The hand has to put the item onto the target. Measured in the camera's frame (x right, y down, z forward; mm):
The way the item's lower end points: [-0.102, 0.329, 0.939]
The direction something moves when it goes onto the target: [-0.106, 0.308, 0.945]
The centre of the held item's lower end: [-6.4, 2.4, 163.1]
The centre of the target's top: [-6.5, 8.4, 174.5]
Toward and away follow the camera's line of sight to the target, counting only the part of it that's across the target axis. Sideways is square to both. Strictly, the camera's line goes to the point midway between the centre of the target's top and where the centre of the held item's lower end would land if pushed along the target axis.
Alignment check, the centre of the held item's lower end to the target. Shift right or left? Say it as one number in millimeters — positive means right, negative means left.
+2
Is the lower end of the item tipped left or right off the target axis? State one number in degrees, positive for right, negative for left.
+1
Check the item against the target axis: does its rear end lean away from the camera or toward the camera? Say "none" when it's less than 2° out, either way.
none
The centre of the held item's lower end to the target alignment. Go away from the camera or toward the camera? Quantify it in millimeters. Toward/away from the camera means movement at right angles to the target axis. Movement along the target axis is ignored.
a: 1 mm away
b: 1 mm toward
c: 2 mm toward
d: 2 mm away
c
